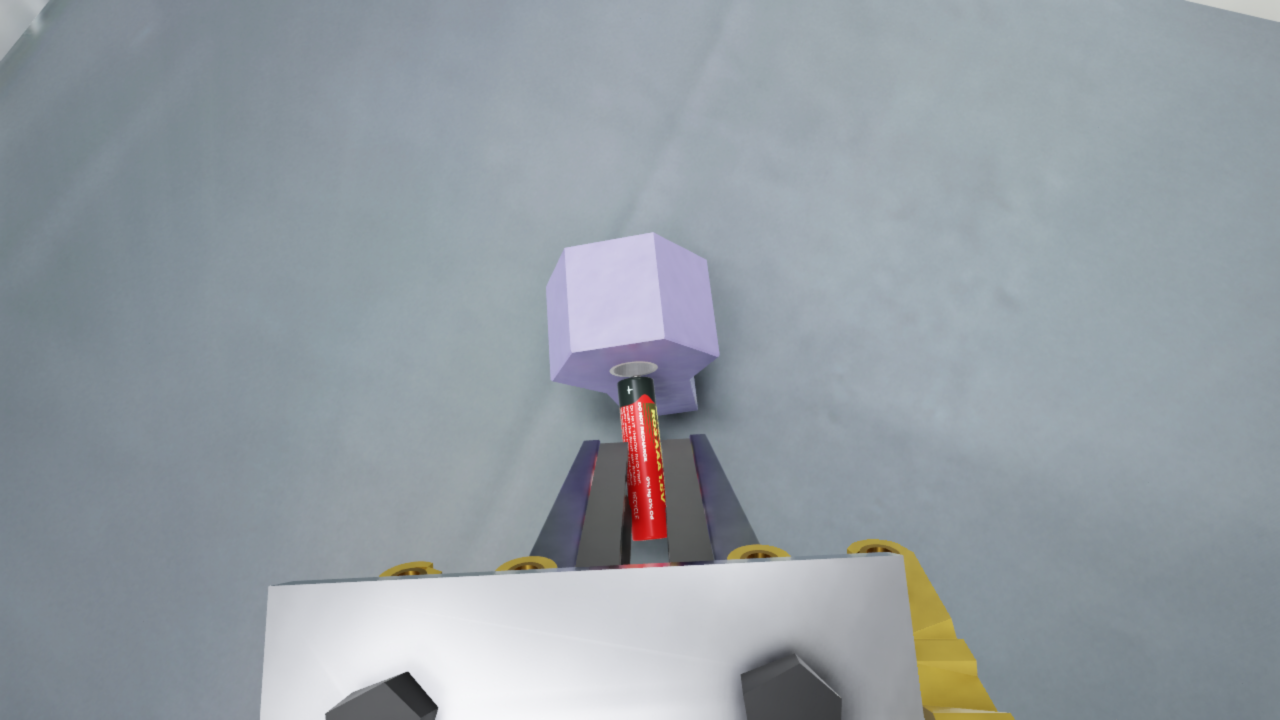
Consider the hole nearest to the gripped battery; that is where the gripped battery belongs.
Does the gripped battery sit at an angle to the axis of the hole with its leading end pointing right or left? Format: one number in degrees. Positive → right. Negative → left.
-1
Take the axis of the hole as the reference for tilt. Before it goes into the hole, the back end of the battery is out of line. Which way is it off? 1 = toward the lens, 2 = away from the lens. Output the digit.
2
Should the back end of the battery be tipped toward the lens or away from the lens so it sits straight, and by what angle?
Toward the lens, 5°
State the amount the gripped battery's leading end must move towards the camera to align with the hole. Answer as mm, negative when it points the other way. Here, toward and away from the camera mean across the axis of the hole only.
-0.4
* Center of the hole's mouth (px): [633, 369]
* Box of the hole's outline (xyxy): [613, 362, 654, 375]
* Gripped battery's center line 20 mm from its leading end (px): [642, 448]
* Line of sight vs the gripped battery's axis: 78 degrees
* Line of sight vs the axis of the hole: 72 degrees
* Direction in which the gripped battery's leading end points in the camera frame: [-0.10, -0.97, 0.24]
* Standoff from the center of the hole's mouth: 2.4 mm
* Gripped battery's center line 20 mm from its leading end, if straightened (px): [641, 447]
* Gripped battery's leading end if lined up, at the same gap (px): [634, 377]
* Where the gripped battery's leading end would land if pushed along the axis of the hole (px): [634, 368]
